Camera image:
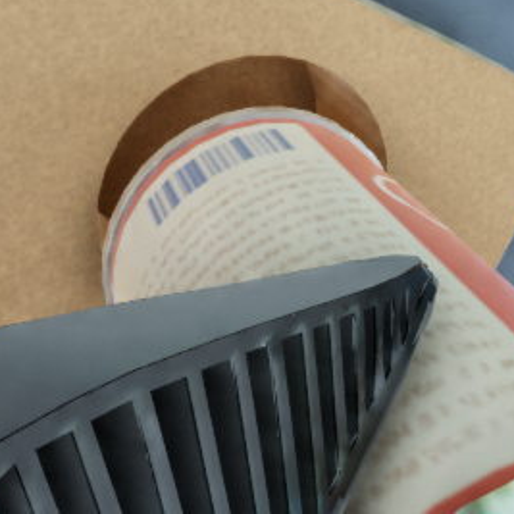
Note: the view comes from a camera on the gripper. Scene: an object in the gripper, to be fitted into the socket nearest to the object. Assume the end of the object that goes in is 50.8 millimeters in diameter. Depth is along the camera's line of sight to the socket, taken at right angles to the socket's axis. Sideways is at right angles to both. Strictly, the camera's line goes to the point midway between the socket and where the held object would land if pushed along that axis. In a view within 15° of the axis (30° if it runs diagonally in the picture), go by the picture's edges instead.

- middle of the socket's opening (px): (250, 200)
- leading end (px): (254, 250)
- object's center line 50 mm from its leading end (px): (376, 444)
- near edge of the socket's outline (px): (172, 84)
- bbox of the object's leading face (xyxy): [101, 105, 392, 384]
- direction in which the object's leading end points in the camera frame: [-0.32, -0.25, 0.92]
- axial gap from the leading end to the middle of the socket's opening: 5.8 mm
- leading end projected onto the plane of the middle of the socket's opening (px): (244, 234)

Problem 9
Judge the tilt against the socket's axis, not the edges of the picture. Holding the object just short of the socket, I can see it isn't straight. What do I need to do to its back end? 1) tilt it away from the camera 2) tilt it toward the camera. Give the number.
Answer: 1

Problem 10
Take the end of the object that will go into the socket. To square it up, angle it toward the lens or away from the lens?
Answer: Toward the lens

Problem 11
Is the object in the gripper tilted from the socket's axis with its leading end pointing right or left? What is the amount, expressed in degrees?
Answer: 0 degrees

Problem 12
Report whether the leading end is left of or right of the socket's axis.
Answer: left

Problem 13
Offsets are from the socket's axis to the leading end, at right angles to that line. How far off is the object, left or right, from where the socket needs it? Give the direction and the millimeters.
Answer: 4.1 mm left

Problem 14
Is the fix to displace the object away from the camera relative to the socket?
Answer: No

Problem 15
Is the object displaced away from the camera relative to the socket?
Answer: Yes
